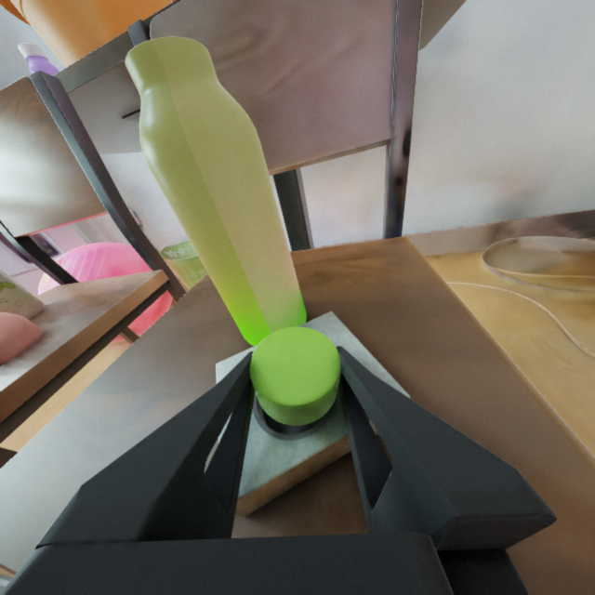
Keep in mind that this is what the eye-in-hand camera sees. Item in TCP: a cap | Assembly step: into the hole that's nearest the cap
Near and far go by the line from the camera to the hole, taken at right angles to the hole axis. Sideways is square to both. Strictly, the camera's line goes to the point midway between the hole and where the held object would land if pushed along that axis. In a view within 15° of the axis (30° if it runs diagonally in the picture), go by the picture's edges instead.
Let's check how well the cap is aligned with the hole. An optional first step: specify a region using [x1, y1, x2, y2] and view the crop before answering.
[210, 330, 390, 510]
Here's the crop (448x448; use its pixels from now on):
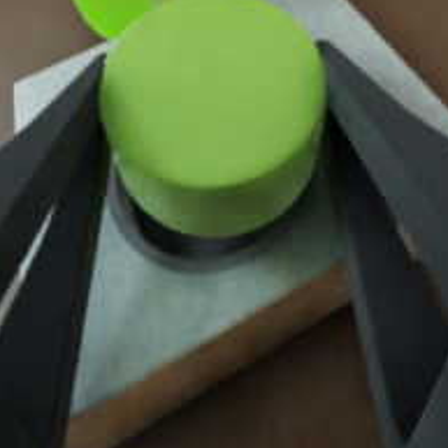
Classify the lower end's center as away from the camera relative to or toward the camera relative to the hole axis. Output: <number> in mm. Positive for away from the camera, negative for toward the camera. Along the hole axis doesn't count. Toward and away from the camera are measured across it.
-2
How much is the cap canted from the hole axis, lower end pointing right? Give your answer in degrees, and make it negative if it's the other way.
-9.5
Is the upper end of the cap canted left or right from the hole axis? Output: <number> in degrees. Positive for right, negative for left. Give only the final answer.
9.5
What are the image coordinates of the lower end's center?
(216, 125)
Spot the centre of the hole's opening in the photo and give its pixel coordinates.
(208, 144)
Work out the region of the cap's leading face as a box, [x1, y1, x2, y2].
[115, 45, 318, 238]
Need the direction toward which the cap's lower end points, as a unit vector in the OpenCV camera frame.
[0.04, 0.81, 0.59]
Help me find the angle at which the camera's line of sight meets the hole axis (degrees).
30.2
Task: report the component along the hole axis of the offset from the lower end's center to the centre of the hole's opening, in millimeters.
9
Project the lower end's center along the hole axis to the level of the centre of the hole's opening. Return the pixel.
(224, 144)
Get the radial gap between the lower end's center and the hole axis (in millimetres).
4
